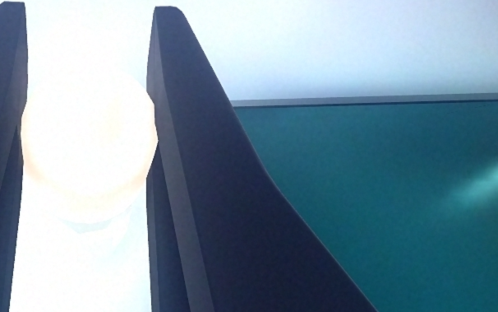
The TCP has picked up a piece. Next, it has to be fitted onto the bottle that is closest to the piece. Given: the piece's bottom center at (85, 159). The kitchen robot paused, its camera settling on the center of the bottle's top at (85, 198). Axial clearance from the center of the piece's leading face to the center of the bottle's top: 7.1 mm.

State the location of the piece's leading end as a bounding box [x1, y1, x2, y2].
[23, 99, 147, 223]
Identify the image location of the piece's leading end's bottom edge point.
(86, 223)
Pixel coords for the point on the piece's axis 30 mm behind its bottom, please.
(85, 96)
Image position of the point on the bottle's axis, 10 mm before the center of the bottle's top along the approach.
(85, 181)
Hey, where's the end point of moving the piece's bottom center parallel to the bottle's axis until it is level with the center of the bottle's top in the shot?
(86, 173)
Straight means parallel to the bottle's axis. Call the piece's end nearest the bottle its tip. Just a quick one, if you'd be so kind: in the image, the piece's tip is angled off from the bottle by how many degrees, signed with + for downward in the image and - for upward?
-3°
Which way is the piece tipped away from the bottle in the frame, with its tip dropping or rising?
rising
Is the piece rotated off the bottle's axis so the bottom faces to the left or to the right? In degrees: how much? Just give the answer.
0°
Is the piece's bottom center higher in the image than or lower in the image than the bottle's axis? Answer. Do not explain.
Higher
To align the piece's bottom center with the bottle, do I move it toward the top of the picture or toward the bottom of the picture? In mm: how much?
Down, 4 mm
